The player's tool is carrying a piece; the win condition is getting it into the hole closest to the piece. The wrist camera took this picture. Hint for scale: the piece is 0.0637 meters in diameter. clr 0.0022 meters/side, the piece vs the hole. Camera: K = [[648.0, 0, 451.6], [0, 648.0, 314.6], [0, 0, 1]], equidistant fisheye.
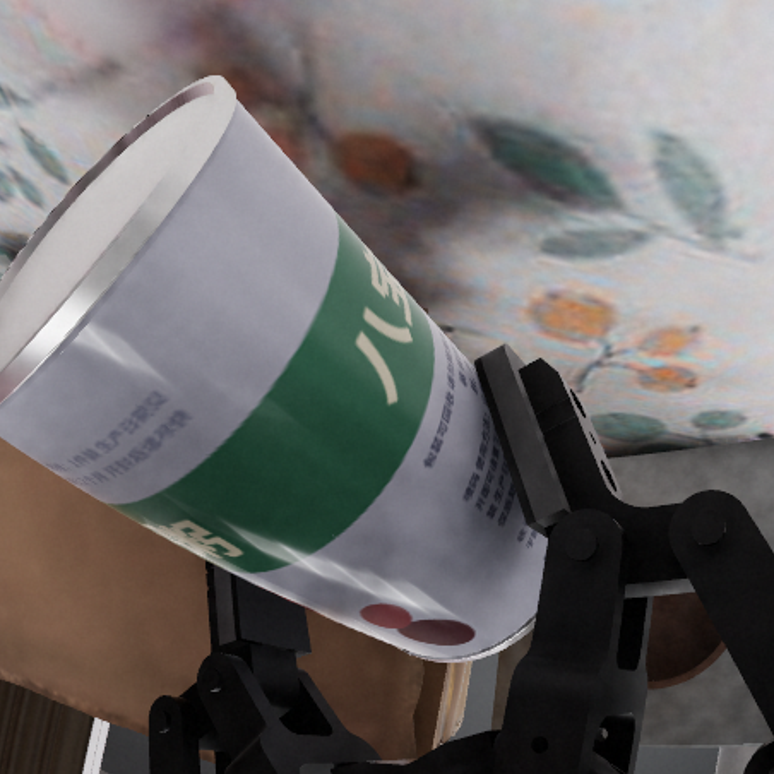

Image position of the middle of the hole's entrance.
[651, 598]
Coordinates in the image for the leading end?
[463, 540]
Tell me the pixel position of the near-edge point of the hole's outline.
[726, 632]
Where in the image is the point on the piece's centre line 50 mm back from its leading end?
[338, 450]
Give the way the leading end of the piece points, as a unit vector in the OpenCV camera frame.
[0.51, 0.60, 0.62]
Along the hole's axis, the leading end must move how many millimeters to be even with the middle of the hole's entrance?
Can't tell exactly when looking along the axis: about 110 to 138 mm. A look from the side would help.
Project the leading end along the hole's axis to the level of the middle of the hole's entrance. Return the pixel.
[601, 603]
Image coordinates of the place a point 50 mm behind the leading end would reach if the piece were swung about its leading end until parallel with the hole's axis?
[341, 478]
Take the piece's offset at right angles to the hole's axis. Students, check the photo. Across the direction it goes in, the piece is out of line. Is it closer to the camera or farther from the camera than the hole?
Farther
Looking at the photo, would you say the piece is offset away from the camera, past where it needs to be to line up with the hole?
Yes
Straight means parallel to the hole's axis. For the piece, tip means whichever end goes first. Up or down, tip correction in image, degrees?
Up 5°
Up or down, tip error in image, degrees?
Down 5°
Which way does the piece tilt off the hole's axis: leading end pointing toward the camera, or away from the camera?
toward
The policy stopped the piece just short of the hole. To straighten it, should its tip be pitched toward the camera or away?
Its tip should be pitched away from the camera.
